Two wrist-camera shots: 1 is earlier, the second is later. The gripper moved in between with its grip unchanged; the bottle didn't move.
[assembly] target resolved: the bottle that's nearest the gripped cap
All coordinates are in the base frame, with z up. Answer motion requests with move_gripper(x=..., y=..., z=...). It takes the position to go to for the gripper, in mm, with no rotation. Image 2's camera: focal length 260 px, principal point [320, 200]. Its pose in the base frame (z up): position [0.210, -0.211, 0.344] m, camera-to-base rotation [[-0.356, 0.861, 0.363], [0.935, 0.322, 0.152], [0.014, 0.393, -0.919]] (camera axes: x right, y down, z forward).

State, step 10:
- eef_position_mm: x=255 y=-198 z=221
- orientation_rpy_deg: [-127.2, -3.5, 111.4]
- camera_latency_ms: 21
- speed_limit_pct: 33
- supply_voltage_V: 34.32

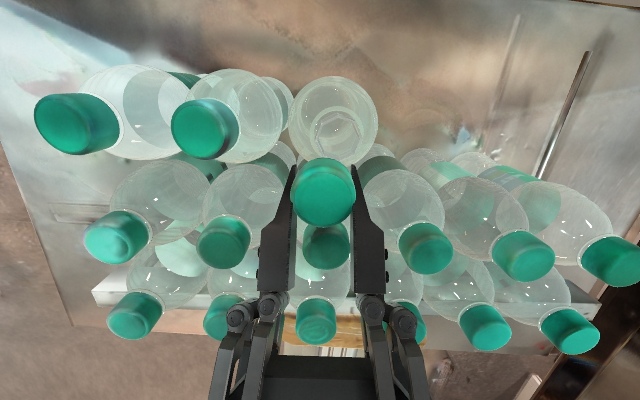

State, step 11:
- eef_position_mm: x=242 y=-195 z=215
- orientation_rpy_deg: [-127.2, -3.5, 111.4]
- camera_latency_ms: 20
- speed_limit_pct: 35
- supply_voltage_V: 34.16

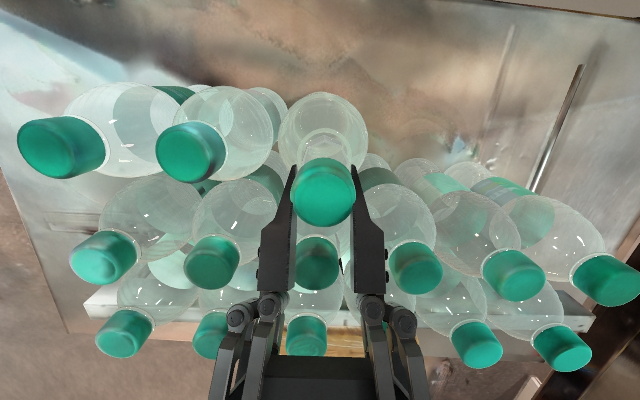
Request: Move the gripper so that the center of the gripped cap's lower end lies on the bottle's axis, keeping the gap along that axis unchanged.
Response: move_gripper(x=232, y=-198, z=215)
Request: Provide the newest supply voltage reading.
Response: 34.16 V
